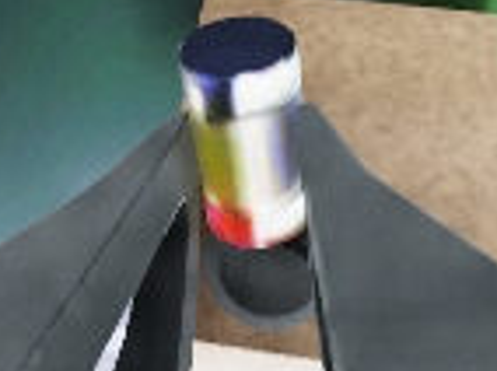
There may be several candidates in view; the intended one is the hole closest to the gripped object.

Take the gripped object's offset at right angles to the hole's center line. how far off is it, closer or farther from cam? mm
farther, 6 mm

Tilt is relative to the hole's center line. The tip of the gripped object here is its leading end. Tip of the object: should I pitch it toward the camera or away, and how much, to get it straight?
Away, 23°

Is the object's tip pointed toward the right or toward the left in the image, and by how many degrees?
Toward the right, 7°

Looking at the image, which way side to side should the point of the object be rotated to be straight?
Left
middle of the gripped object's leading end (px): (260, 209)
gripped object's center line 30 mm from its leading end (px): (239, 65)
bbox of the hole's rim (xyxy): [215, 206, 326, 317]
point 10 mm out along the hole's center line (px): (271, 237)
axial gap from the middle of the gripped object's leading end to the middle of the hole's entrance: 8 mm
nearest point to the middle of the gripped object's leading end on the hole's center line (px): (271, 241)
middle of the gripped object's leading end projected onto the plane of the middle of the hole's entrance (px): (260, 227)
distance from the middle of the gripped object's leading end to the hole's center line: 6 mm
